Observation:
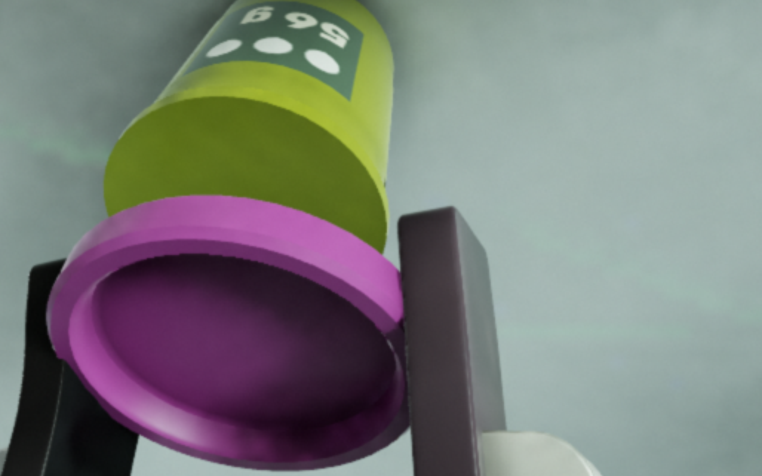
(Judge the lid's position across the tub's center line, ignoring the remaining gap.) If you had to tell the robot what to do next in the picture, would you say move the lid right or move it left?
I'd say move it left.

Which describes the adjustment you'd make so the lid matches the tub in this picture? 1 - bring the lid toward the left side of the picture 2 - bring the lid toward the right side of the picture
1

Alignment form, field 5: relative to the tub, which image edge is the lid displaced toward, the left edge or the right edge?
Right edge

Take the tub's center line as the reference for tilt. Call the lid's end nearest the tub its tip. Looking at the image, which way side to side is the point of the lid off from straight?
Left

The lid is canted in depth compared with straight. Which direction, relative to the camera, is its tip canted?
Toward the camera

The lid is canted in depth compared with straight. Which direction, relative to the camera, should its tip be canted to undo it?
Away from the camera

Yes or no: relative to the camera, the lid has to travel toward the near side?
No

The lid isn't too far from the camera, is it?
No, it isn't.

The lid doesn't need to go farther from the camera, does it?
Yes, it does.
